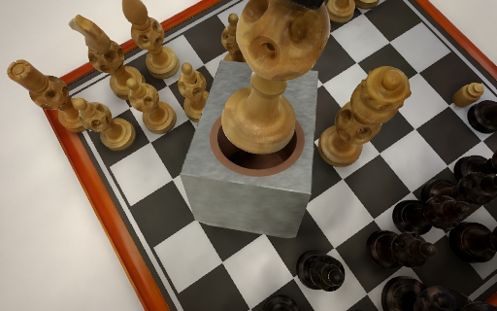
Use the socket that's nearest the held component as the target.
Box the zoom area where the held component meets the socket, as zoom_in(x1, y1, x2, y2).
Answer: zoom_in(90, 0, 400, 310)
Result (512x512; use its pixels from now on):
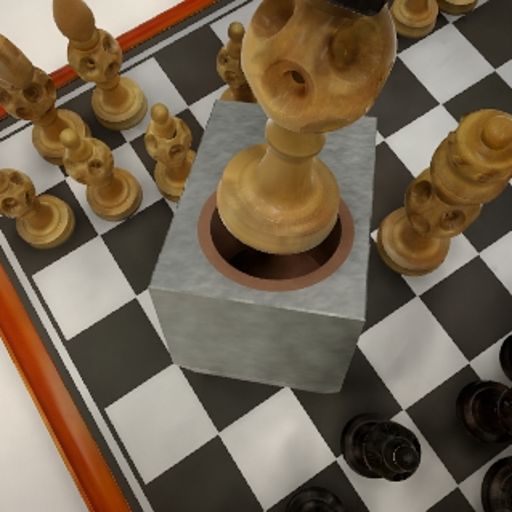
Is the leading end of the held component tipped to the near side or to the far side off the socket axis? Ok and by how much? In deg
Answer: 4 degrees to the far side
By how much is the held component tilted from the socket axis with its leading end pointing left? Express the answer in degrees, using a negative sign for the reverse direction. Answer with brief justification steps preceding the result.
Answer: Leading end at (276, 205)
50 mm back along its center line: (315, 62)
If it were straight, that would be at (283, 50)
The difference has a component of 31.7 px right
At about 4.69 px/mm, that's 31.7 / 4.69 = 6.8 mm
Its rear end leans asin(6.8 / 50) = 8° that way, so its leading end points left
Answer: 8
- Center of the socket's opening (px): (275, 225)
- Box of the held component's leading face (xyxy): [216, 160, 335, 256]
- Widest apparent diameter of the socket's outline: 131 px
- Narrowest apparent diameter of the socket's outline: 102 px
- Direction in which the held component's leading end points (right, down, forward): [-0.14, 0.52, 0.84]
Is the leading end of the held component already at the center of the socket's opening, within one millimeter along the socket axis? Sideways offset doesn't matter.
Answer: No
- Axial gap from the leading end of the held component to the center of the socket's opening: 9.5 mm
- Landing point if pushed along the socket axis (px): (275, 225)
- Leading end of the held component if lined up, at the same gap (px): (276, 204)
